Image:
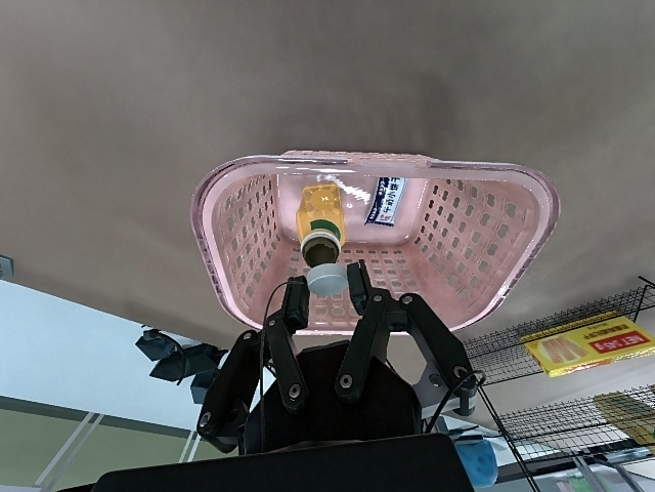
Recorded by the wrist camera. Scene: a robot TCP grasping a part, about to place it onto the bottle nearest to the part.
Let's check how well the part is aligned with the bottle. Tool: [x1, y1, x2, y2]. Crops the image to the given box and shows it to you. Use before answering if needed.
[260, 210, 370, 320]
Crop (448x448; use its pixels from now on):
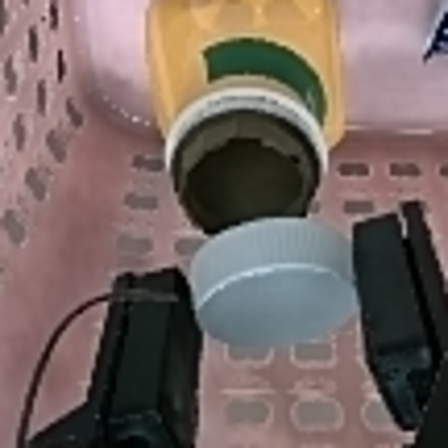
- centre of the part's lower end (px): [272, 263]
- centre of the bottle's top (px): [245, 194]
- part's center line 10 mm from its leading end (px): [277, 301]
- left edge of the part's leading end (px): [189, 271]
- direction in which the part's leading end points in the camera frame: [-0.12, -0.78, 0.62]
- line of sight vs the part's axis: 59°
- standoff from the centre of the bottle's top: 14.1 mm
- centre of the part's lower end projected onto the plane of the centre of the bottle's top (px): [271, 226]
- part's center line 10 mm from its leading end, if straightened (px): [272, 293]
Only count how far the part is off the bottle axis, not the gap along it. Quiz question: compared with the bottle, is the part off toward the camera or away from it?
Away from it
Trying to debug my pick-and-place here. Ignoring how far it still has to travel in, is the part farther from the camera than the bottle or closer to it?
Farther
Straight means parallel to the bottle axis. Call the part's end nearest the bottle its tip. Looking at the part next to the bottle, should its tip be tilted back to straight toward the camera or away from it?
Its tip should be tilted back away from the camera.
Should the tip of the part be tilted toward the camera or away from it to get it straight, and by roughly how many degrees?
Away from the camera, 18°
